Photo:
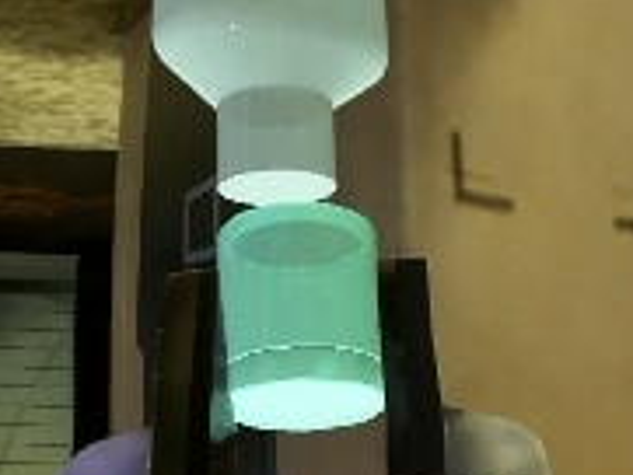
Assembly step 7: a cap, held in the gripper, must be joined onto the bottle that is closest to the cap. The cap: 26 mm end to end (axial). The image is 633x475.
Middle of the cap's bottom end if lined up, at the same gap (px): x=279, y=243
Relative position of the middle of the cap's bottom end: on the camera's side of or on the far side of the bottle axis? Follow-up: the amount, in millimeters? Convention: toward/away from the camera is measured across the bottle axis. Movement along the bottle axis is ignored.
Camera's side, 3 mm
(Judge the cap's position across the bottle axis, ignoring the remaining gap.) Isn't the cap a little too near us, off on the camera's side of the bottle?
Yes
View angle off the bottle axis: 73 deg
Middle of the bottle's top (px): x=277, y=188
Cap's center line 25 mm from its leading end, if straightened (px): x=303, y=412
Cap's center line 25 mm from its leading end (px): x=303, y=404
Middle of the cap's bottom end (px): x=296, y=237
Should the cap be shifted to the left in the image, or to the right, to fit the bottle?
It should be shifted to the left.
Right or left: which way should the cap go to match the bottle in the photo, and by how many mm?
Left, 3 mm
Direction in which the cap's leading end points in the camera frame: [-0.08, -0.82, 0.57]
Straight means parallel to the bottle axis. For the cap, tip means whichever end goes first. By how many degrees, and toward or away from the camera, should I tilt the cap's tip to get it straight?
12 degrees, toward the camera.
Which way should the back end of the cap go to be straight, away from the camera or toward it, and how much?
Away from the camera, 12 degrees.
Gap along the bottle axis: 8 mm
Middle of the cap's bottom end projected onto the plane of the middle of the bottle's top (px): x=294, y=181
